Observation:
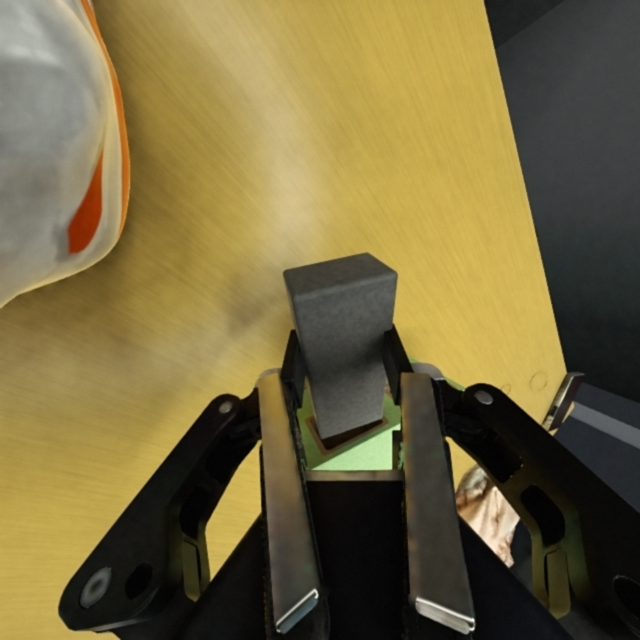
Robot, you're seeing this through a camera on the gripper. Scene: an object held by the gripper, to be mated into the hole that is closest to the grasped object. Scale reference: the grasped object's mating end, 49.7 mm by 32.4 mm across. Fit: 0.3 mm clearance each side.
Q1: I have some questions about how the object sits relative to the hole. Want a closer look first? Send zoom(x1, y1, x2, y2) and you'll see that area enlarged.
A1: zoom(180, 180, 510, 510)
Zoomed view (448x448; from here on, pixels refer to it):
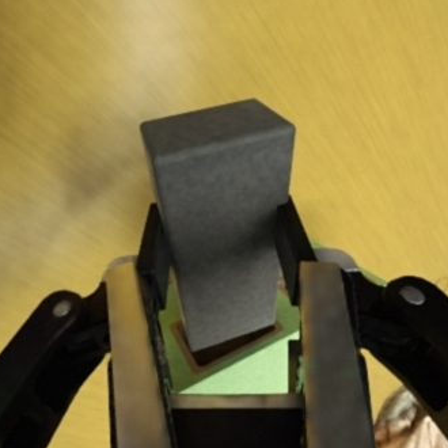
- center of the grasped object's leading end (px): (224, 313)
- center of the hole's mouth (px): (225, 327)
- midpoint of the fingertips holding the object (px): (220, 213)
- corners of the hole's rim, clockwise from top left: (175, 325), (244, 295), (277, 329), (199, 368)
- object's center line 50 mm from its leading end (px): (219, 256)
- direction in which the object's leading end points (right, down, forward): [0.11, 0.80, 0.58]
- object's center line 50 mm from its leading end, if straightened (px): (218, 240)
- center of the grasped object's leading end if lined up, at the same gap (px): (224, 317)

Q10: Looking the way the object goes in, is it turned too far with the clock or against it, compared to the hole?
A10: With it

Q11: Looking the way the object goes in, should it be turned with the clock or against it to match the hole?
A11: Against it

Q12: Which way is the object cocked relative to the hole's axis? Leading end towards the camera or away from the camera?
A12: away

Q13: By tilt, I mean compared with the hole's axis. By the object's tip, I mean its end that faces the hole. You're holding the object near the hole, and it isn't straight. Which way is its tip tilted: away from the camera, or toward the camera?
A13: away

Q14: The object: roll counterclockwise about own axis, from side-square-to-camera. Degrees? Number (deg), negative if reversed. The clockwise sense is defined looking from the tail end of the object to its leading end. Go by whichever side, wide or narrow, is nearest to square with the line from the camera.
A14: 16
